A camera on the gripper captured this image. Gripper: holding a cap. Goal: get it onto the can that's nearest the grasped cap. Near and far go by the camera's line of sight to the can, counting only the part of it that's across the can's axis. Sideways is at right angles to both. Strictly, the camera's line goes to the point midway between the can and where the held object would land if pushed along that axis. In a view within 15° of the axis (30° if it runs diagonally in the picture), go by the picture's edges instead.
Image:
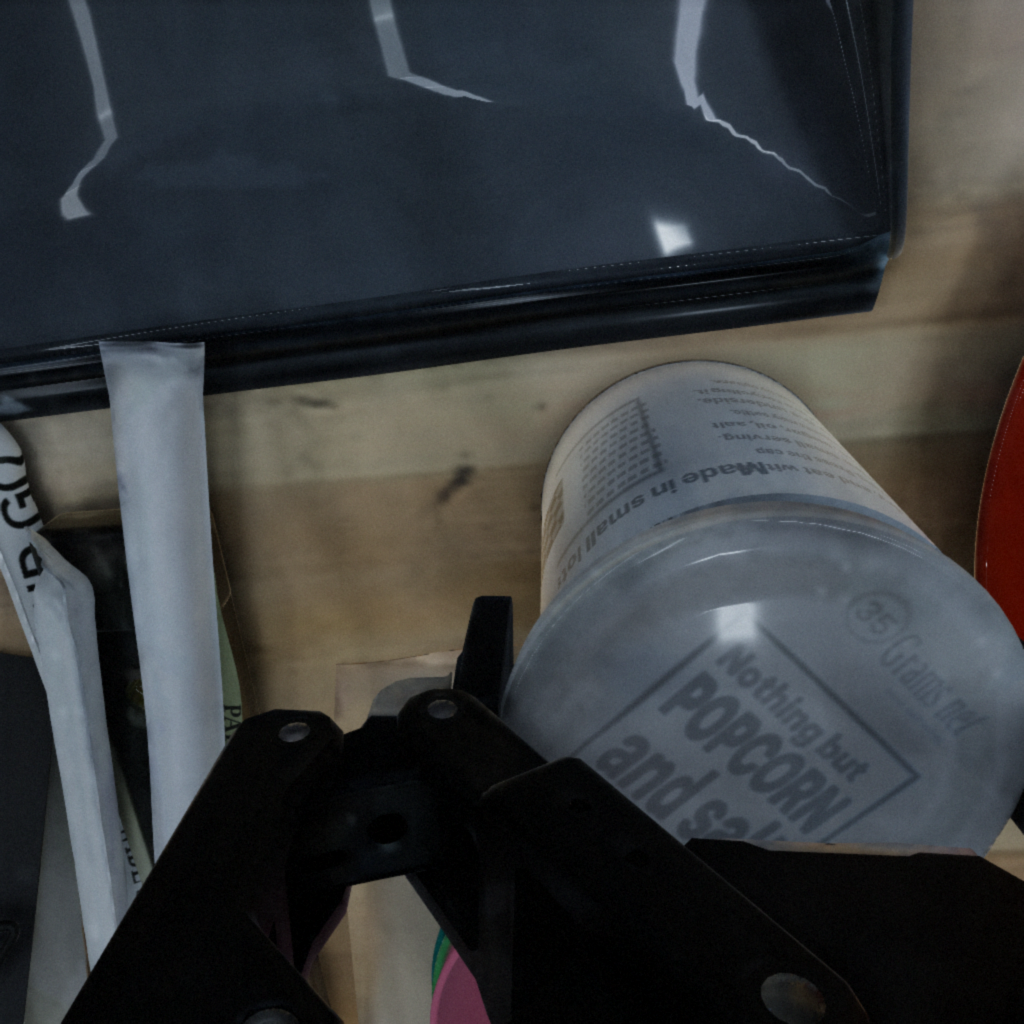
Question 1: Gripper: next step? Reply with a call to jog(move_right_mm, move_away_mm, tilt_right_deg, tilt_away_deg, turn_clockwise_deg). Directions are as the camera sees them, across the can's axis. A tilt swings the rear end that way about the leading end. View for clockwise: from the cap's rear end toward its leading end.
jog(3.1, 3.1, -1, 1, 0)
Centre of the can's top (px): (760, 701)
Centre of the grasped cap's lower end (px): (750, 733)
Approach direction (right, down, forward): [0.05, -0.39, 0.92]
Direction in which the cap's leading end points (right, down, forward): [0.04, -0.37, 0.93]
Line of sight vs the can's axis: 36.5°
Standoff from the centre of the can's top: 11.3 mm
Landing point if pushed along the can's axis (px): (737, 691)
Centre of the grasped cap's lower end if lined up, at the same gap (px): (775, 743)
